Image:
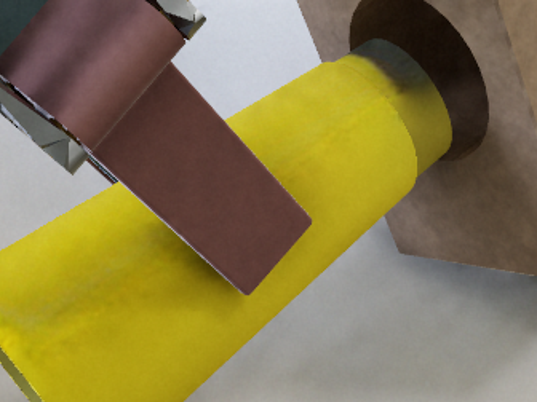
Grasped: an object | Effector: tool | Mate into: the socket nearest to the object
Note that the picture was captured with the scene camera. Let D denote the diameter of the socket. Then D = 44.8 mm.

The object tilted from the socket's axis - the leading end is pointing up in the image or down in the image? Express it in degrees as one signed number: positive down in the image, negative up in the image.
-1

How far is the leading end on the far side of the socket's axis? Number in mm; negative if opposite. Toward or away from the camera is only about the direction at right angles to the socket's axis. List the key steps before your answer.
Leading end at (404, 98), socket at (416, 78)
Gap along the axis ≈ 5.4 mm
Pushed straight in, it lands at (420, 87)
Its miss has a component of 1.7 px away from the camera
Scale that way ≈ 2.52 px/mm
Offset = 1.7 / 2.52 = 0.7 mm
Final answer: 0.7

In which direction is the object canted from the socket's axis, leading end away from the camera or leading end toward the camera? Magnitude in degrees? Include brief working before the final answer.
If it were straight, the object would be seen about 55° from end-on
It's seen about 64° from end-on
Its rear end leans 64 - 55 = 9° away from the camera, so its leading end points toward the camera
Final answer: 9 deg toward
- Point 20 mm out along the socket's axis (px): (357, 120)
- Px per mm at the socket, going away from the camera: 2.5
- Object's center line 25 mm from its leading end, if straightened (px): (330, 152)
